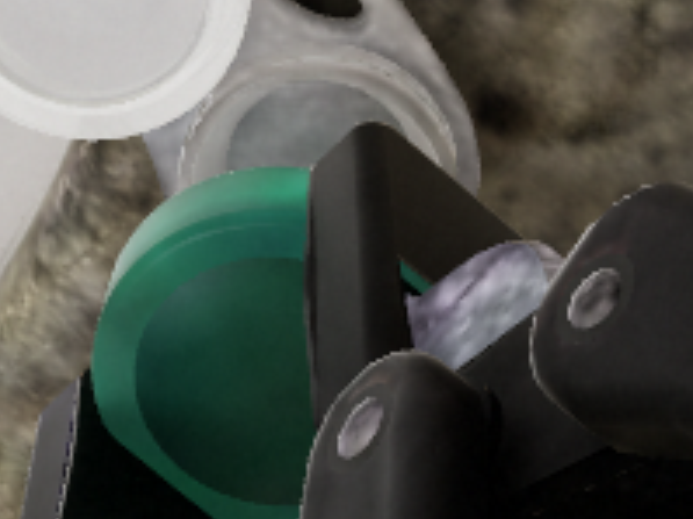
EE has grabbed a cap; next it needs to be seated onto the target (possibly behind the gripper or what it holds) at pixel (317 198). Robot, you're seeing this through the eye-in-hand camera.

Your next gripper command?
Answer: Shift the cap 2 mm to the right and 2 mm nearer to the camera. Then push it straight on.

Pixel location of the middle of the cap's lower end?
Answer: (283, 325)

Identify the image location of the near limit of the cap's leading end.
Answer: (298, 165)

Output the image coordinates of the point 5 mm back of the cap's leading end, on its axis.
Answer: (279, 357)

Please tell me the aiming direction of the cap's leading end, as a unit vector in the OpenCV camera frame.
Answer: [0.09, -0.32, 0.94]

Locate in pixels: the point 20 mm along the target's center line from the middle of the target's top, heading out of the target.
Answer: (307, 306)

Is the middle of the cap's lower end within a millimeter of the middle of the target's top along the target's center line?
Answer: no

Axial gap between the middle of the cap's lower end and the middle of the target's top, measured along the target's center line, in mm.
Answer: 20 mm

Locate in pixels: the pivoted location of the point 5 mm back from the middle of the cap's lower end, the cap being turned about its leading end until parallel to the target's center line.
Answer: (280, 356)

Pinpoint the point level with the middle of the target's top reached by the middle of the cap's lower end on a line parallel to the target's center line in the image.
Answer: (295, 214)
